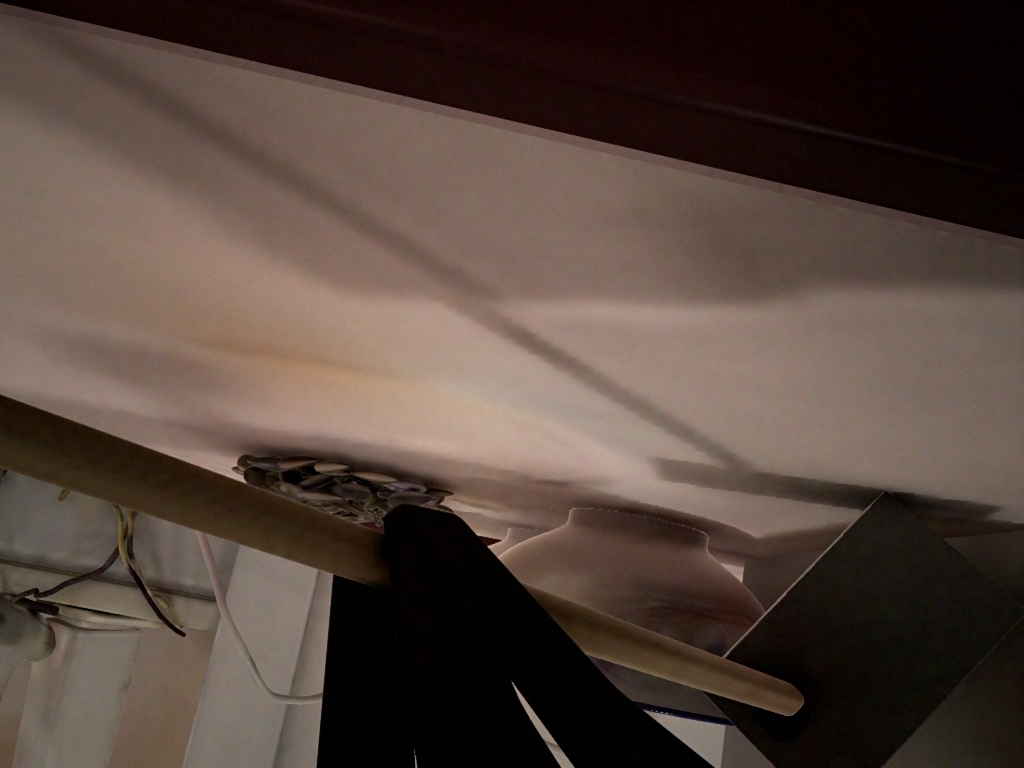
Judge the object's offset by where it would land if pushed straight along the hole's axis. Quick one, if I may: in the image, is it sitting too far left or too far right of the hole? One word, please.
right

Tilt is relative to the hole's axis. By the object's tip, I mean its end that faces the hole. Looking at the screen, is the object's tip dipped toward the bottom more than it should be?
Yes

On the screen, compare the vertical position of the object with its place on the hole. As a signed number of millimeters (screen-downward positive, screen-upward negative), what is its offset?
-3 mm

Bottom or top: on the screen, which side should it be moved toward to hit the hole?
bottom

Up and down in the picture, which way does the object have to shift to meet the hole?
Down

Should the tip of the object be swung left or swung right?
It should be swung left.
